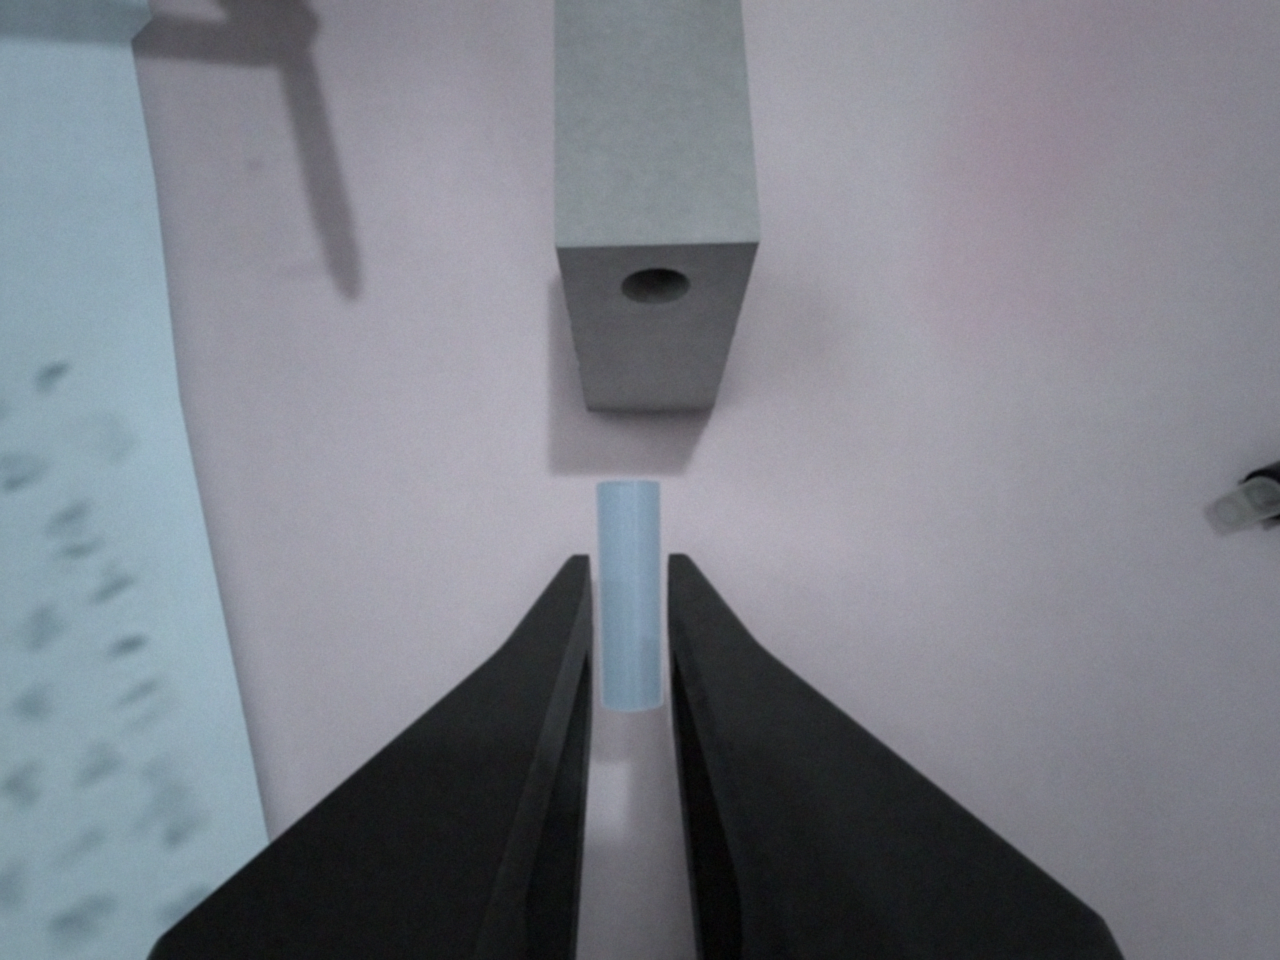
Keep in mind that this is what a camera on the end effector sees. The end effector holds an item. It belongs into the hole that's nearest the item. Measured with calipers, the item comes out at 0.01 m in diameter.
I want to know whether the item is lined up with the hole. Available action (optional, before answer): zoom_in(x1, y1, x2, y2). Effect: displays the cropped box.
zoom_in(330, 90, 1010, 770)
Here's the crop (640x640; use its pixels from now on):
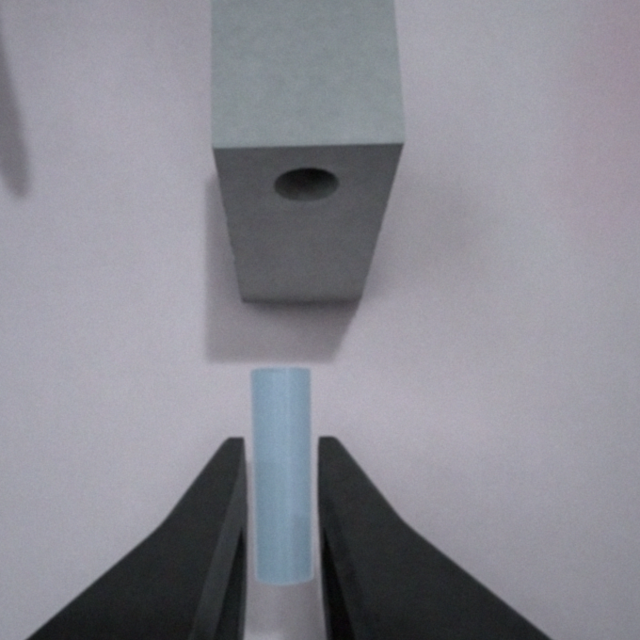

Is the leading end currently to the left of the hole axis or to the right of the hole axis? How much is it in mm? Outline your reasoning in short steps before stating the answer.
Leading end at x=280, y=366, hole at x=306, y=185
Gap along the axis ≈ 27.6 mm
Pushed straight in, it lands at x=275, y=212
Its miss has a component of 31.3 px to the left
Scale that way ≈ 6.0 px/mm
Offset = 31.3 / 6.0 = 5.2 mm
Answer: 5.2 mm left

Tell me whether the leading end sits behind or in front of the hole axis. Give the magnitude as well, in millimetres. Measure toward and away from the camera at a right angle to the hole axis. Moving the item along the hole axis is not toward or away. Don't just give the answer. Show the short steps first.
Leading end at x=280, y=366, hole at x=306, y=185
Gap along the axis ≈ 27.6 mm
Pushed straight in, it lands at x=275, y=212
Its miss has a component of 26.3 px away from the viewer
Scale that way ≈ 2.98 px/mm
Offset = 26.3 / 2.98 = 8.8 mm
Answer: 8.8 mm behind

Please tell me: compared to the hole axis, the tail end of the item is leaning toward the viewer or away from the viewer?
Away
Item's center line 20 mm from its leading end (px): x=282, y=491
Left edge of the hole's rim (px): x=273, y=186
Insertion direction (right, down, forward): [-0.03, -0.96, 0.26]
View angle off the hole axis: 60°
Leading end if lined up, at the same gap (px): x=313, y=350
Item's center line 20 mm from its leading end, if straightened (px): x=283, y=491
